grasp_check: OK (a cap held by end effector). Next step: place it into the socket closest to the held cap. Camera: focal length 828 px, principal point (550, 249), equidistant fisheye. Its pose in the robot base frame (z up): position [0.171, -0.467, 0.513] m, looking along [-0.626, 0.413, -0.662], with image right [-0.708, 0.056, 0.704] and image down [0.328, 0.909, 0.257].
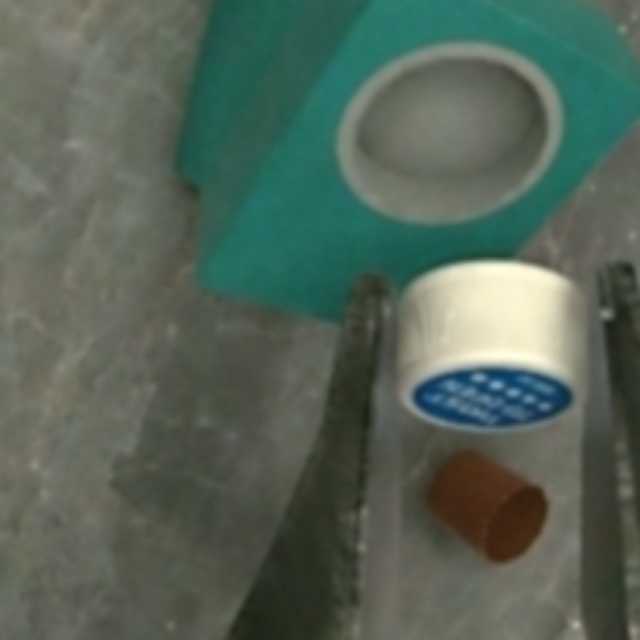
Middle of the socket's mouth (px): (451, 140)
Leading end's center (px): (492, 310)
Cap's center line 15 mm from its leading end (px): (492, 396)
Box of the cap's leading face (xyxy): [398, 261, 587, 351]
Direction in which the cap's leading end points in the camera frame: [-0.03, -0.84, 0.54]
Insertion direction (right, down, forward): [-0.25, -0.71, 0.66]
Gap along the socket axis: 24.6 mm
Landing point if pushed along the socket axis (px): (464, 208)
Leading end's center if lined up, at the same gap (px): (480, 243)
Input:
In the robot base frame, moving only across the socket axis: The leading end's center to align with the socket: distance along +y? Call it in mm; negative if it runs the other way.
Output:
-14.8
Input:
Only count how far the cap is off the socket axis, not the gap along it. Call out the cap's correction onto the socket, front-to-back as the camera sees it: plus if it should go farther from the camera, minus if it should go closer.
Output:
-16.1 mm
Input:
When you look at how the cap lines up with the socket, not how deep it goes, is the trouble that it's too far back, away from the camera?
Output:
Yes
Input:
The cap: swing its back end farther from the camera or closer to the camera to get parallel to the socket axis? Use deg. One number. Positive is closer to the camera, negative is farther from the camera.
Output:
9
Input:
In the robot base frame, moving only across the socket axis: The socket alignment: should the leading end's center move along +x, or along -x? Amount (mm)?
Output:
+x, 4.6 mm
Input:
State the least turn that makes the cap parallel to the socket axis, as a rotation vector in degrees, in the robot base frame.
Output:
[12, -11, -2]
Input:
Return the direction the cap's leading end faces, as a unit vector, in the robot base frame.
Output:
[-0.59, -0.55, -0.59]
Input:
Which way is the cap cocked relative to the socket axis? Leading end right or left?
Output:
Right
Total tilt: 17°
